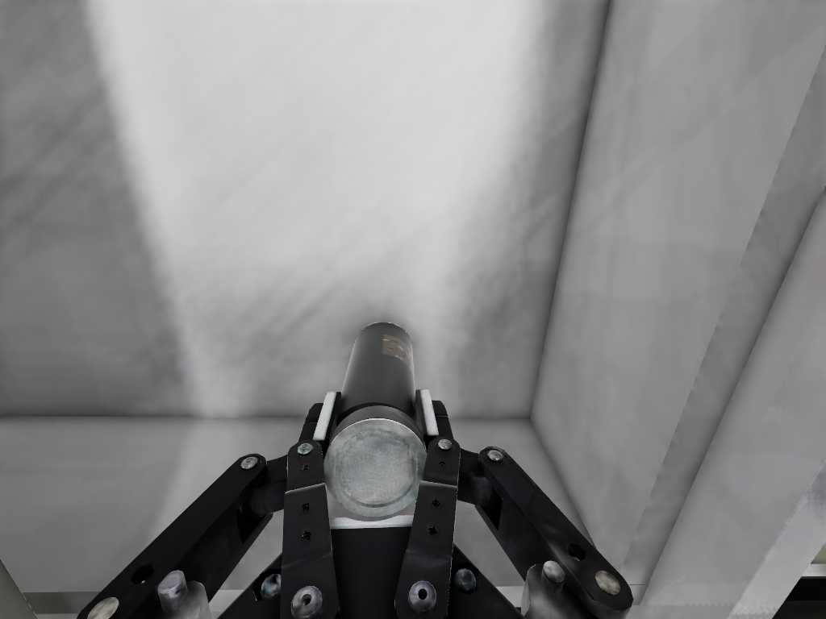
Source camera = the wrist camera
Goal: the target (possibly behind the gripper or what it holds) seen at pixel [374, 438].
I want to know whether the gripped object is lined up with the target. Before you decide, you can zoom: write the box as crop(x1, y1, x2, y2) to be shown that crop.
crop(290, 330, 480, 520)
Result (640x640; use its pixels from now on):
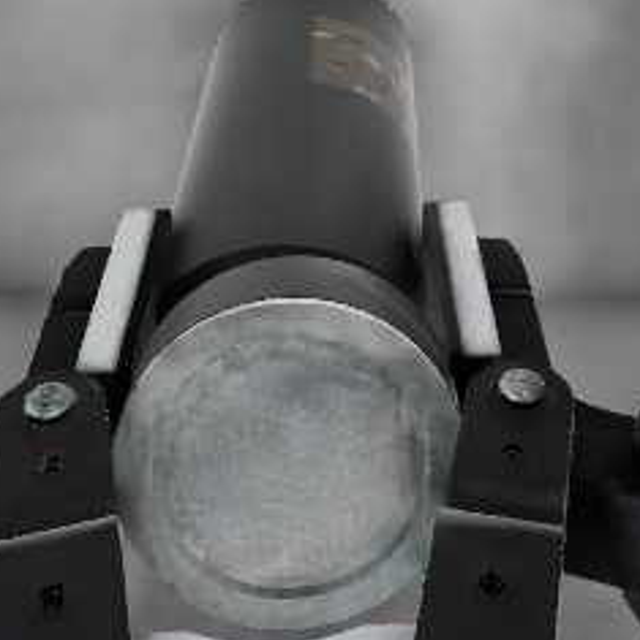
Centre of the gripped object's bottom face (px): [294, 410]
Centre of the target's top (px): [284, 366]
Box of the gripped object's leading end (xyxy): [131, 256, 454, 559]
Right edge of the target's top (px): [431, 376]
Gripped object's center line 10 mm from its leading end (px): [290, 454]
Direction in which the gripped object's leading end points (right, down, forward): [-0.05, -0.12, 0.99]
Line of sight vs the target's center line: 42.5 degrees
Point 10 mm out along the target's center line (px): [278, 421]
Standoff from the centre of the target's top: 12.7 mm
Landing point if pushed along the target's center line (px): [300, 340]

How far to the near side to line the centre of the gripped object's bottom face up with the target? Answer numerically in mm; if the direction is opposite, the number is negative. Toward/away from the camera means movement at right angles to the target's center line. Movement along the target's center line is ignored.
-4.8

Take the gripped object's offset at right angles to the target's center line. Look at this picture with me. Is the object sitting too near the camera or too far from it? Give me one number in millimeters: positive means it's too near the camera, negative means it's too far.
+4.8 mm

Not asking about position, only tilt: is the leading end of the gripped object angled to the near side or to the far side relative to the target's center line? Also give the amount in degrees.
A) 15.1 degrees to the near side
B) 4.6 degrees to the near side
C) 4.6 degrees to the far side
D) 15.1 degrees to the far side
D

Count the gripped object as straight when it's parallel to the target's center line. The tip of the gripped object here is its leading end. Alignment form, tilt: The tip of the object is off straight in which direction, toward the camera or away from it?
The tip is off straight by 15.1° away from the camera.
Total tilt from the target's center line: 15.1 degrees
